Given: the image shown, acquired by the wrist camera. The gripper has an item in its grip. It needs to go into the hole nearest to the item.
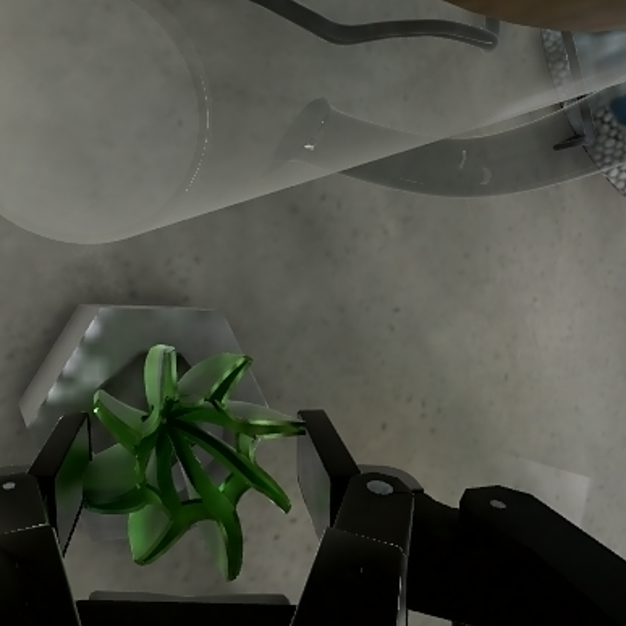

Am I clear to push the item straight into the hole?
No. Swing the item's rear end 9.8° right and 2.3° down in the image, pivoting on its leading end. Shift the item 1 mm down in the image. Then guide it straight in.
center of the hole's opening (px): [160, 421]
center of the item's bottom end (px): [164, 420]
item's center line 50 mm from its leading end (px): [200, 464]
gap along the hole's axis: 3 mm
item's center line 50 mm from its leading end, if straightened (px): [232, 469]
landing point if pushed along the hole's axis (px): [161, 418]
